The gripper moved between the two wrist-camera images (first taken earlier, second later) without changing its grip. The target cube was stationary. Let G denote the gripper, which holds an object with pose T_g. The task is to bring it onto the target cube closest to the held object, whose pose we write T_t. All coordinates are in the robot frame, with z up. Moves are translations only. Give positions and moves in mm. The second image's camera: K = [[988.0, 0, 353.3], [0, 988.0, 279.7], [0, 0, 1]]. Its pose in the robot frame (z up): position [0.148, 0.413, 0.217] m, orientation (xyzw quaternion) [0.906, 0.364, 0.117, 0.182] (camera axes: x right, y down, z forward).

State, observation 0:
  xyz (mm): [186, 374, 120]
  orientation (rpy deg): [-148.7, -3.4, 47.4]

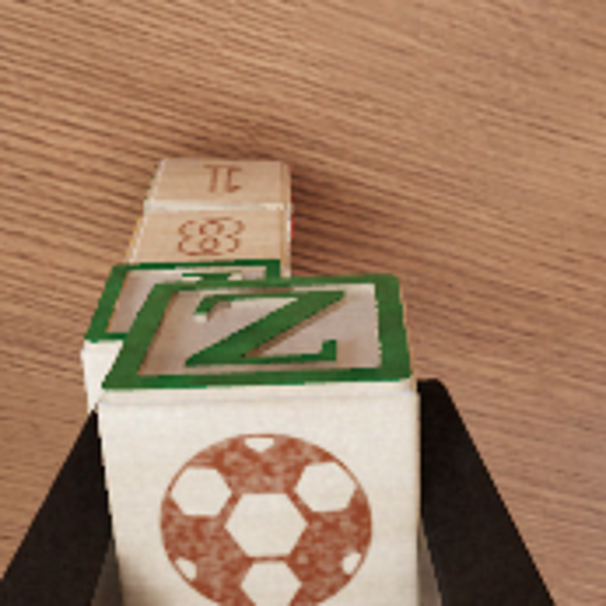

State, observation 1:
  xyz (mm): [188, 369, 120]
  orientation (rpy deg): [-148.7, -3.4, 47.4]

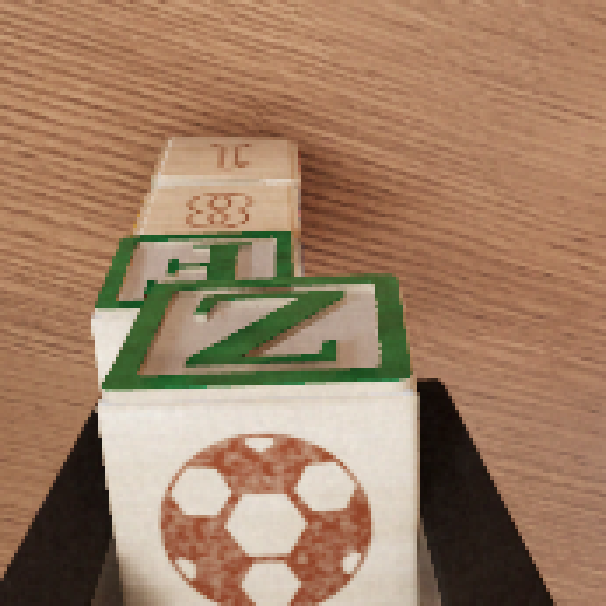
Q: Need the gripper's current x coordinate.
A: 188 mm

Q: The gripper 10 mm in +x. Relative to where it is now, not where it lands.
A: [10, 0, 0]

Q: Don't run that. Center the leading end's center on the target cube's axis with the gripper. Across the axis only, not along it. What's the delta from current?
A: [1, -19, 0]

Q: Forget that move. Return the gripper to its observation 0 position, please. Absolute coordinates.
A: [186, 374, 120]
